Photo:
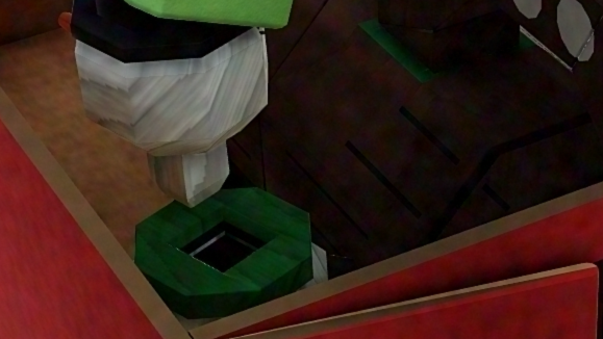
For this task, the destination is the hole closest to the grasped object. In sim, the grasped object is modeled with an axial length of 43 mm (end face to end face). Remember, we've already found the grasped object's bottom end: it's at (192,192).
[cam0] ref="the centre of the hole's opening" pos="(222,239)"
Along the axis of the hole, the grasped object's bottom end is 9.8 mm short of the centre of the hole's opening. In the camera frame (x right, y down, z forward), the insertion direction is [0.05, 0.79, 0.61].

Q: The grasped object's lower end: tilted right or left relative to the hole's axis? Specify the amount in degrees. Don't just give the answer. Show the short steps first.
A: Lower end at (192,192)
20 mm back along its center line: (175,70)
If it were straight, that would be at (178,69)
The difference has a component of 2.9 px left
At about 7.57 px/mm, that's 2.9 / 7.57 = 0.4 mm
Its top leans asin(0.4 / 20) = 1° that way, so its lower end points right
Final answer: Right, 1°
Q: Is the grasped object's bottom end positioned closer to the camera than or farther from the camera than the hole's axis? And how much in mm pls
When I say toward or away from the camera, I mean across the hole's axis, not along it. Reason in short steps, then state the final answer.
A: Lower end at (192,192), hole at (222,239)
Gap along the axis ≈ 9.8 mm
Pushed straight in, it lands at (199,249)
Its miss has a component of 7.8 px closer to the camera
Scale that way ≈ 4.19 px/mm
Offset = 7.8 / 4.19 = 1.9 mm
Final answer: Closer, 1.9 mm
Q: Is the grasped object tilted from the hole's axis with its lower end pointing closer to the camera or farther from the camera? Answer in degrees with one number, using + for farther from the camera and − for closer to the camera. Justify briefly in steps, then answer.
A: If it were straight, the grasped object would be seen about 55° from end-on
It's seen about 55° from end-on
Its top leans 55 - 55 = 0°
Final answer: 0
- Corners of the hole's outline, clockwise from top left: (171,242), (222,209), (273,235), (222,270)
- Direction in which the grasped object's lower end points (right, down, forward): [0.07, 0.78, 0.62]
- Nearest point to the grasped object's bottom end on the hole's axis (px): (216,182)
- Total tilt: 1°
